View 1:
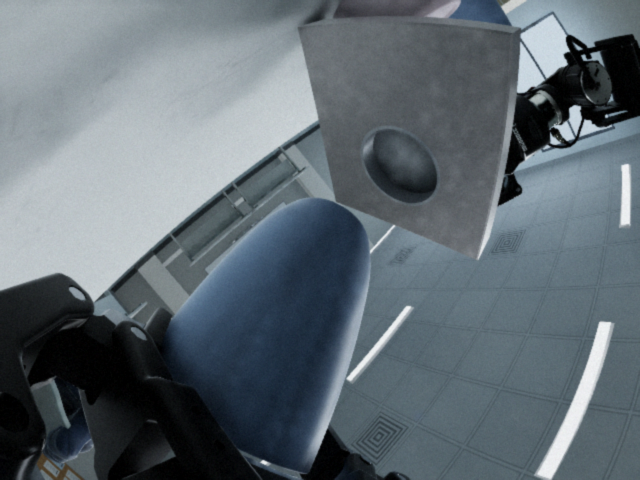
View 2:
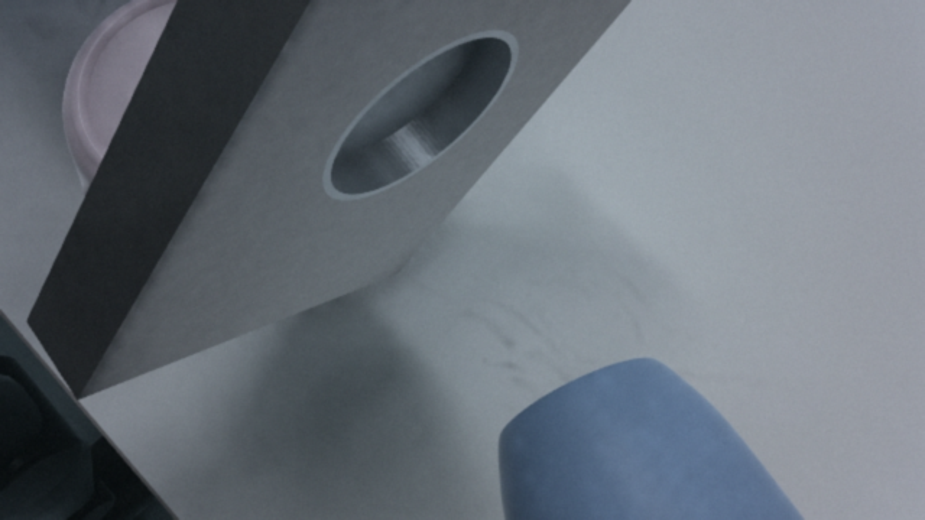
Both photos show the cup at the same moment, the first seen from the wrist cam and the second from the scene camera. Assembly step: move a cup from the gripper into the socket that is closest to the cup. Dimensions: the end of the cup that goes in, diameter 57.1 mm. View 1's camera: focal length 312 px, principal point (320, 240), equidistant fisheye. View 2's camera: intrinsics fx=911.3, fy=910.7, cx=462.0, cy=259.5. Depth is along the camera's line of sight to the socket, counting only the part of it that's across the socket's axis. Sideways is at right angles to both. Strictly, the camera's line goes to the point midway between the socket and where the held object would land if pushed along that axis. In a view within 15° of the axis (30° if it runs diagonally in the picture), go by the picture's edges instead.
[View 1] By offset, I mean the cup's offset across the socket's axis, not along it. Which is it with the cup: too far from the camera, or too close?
Too close to the camera, 14.7 mm.

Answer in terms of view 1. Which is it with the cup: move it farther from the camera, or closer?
Move it farther from the camera, 14.7 mm.

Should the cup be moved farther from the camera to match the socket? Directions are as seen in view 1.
Yes

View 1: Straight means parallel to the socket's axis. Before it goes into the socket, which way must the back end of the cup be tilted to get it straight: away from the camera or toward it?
The back end must be tilted 12.1° away from the camera.

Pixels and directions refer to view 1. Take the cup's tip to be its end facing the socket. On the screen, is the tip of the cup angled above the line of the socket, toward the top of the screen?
Yes

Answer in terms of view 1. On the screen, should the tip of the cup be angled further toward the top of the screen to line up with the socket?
No

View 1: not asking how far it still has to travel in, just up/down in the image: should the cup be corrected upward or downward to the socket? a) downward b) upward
a

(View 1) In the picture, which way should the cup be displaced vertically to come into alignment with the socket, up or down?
Down
